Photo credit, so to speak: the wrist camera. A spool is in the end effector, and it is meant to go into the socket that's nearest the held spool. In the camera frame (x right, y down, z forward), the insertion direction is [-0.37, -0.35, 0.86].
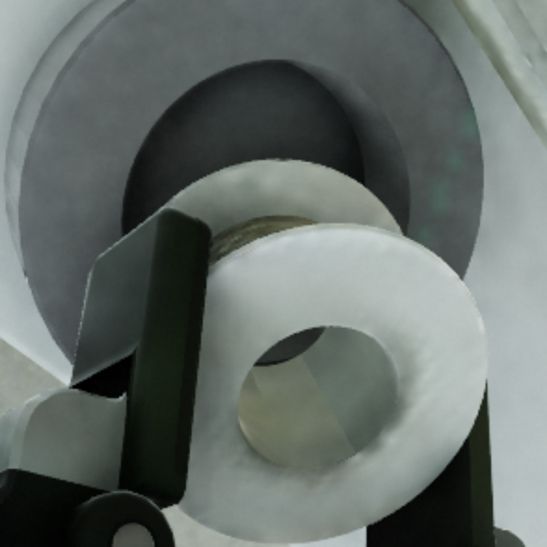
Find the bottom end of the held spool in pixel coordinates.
[268, 306]
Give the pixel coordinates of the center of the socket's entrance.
[274, 219]
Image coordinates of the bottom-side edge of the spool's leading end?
[266, 432]
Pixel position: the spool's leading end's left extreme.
[115, 317]
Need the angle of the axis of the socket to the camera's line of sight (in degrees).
24°
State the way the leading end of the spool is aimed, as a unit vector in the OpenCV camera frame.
[-0.25, -0.46, 0.85]
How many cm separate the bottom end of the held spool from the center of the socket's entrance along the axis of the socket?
0.48 cm
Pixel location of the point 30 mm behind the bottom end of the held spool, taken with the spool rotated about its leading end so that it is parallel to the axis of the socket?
[342, 372]
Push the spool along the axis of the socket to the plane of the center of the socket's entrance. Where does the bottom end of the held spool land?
[259, 298]
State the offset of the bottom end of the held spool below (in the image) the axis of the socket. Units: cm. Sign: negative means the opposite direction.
1.36
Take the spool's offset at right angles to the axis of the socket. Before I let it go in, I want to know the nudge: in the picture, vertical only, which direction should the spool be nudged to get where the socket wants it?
Up
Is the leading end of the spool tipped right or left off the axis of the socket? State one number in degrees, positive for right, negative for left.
7
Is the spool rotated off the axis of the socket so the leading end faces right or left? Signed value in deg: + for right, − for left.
7
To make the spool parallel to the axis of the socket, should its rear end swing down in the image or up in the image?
Up
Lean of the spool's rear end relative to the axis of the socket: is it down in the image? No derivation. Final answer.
Yes
